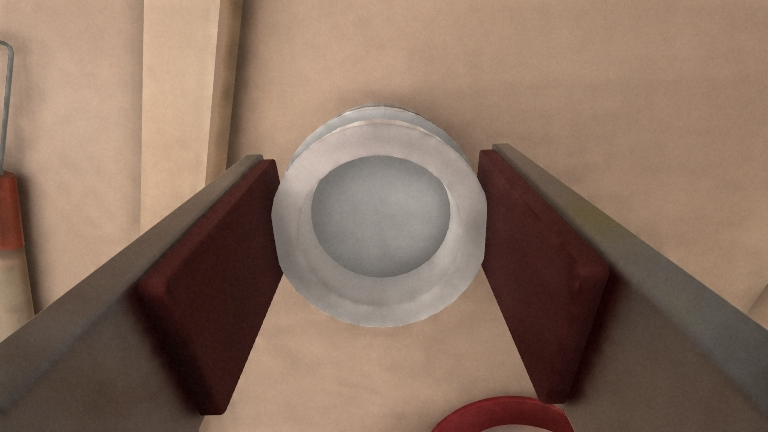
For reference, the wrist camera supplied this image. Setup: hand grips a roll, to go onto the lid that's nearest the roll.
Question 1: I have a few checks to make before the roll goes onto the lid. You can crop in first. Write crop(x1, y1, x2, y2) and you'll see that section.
crop(200, 0, 580, 380)
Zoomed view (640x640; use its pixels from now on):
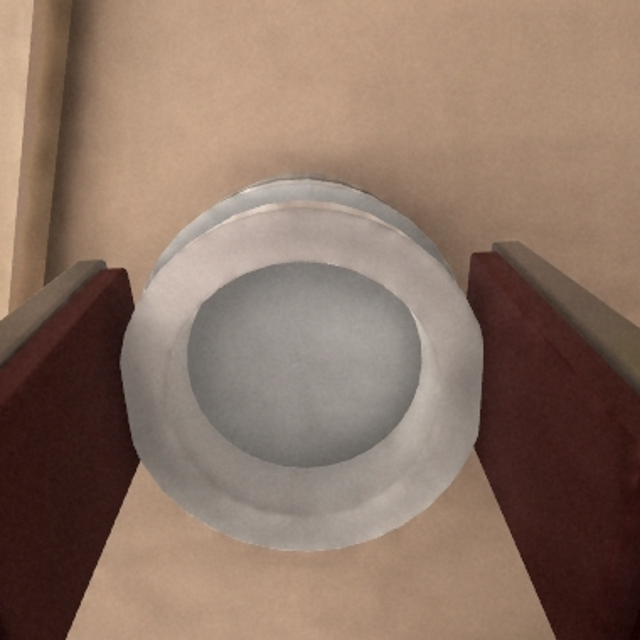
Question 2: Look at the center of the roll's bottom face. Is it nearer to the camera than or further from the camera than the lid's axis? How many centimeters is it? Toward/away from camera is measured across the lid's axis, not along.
0.02 cm further
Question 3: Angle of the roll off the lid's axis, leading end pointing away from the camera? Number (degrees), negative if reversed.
0
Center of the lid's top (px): (302, 360)
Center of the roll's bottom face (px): (304, 363)
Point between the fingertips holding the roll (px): (302, 341)
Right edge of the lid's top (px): (471, 361)
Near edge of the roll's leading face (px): (305, 199)
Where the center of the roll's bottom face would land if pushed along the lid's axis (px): (304, 361)
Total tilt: 0 degrees
